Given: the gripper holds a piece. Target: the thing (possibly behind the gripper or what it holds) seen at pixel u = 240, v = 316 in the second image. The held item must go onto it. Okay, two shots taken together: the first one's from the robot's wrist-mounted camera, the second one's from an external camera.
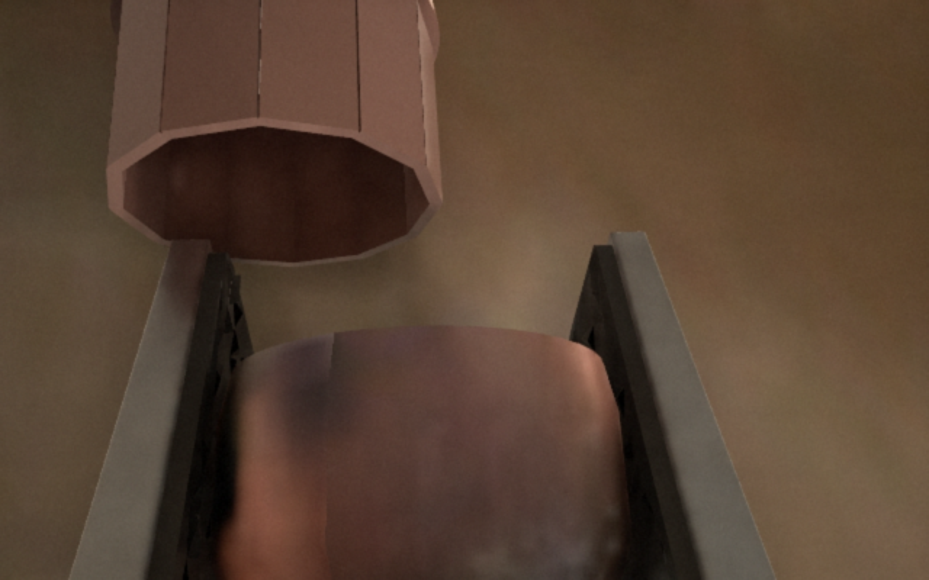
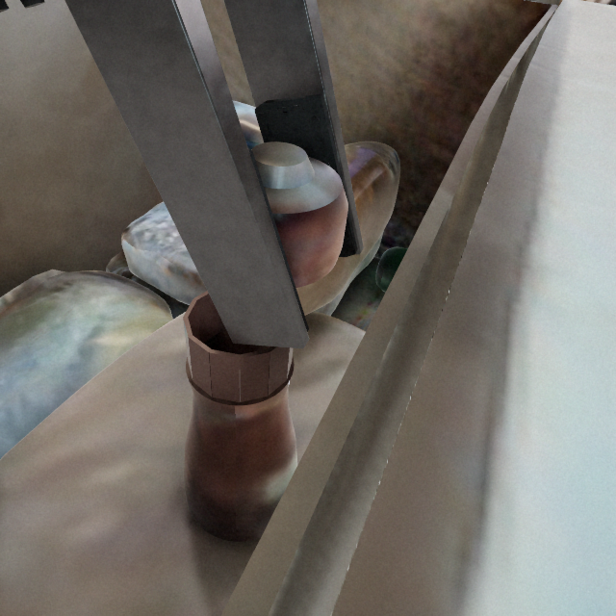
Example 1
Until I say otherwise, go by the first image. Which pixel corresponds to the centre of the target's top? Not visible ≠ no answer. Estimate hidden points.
[281, 206]
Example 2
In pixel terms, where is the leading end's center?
[419, 380]
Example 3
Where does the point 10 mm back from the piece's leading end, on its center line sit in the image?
[422, 477]
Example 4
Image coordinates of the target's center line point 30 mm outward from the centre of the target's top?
[278, 494]
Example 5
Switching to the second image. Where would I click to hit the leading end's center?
[275, 248]
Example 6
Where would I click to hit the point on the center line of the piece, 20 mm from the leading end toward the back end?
[277, 189]
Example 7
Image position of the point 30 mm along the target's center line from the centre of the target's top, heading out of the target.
[240, 234]
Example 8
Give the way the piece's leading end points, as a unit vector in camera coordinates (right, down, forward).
[-0.08, 0.74, 0.67]
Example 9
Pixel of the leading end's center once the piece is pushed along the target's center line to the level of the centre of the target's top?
[272, 296]
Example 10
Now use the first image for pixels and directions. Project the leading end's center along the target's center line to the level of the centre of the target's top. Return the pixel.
[411, 219]
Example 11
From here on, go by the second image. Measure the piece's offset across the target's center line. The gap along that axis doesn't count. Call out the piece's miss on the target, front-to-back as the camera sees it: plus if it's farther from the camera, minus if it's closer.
+11 mm
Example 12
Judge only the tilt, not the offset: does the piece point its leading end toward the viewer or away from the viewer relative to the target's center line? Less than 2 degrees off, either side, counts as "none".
none
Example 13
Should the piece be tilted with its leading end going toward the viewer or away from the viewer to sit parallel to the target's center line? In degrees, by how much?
Toward, 1 degree
